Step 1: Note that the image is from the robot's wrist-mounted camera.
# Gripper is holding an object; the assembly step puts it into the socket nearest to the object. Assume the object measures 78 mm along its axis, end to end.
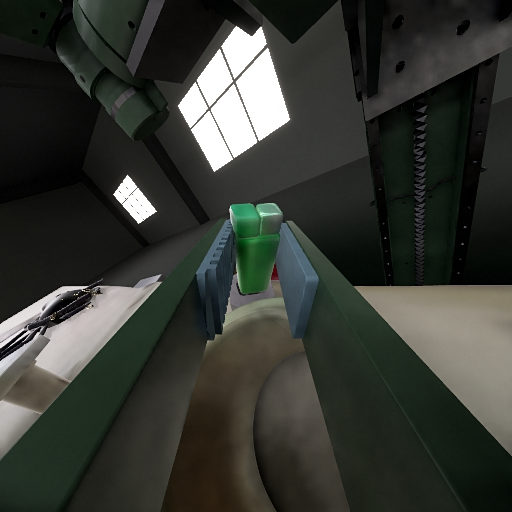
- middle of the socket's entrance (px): [250, 287]
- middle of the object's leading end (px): [252, 287]
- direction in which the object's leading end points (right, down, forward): [-0.06, 0.56, 0.83]
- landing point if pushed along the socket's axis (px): [252, 294]
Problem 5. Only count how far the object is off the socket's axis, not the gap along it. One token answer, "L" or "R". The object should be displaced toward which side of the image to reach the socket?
L
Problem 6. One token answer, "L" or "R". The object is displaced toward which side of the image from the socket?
R
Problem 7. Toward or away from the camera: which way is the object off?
Toward the camera
